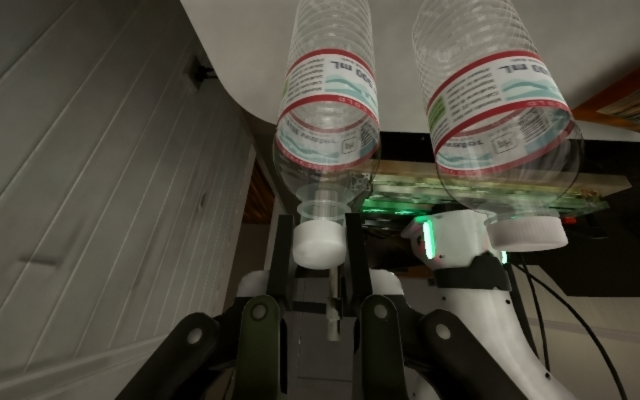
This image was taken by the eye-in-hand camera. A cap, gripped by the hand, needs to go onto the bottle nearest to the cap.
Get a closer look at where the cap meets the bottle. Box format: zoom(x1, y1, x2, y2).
zoom(260, 140, 370, 250)
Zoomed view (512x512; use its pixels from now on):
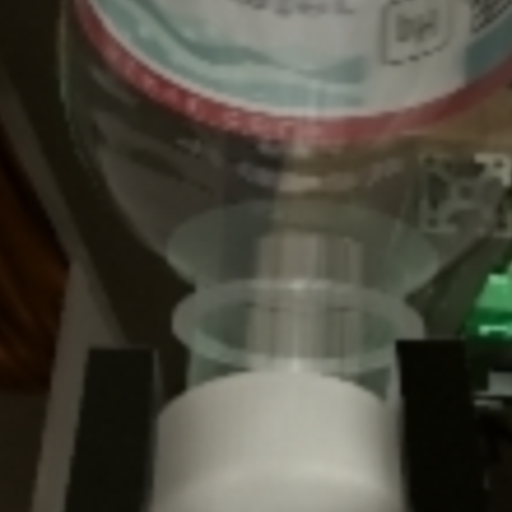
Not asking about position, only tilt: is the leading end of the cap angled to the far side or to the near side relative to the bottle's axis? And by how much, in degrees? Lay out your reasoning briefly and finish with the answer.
If it were straight, the cap would be seen about 77° from end-on
It's seen about 56° from end-on
Its back end leans 77 - 56 = 21° to the near side, so its leading end points to the far side
Answer: 21° to the far side
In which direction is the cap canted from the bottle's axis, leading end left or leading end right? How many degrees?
3° left
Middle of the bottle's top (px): (297, 338)
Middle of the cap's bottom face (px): (277, 450)
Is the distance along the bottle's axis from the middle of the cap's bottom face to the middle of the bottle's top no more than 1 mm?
No
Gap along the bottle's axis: 12.9 mm
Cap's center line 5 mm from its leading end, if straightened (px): (274, 497)
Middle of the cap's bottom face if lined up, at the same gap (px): (291, 451)
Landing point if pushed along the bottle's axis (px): (283, 337)
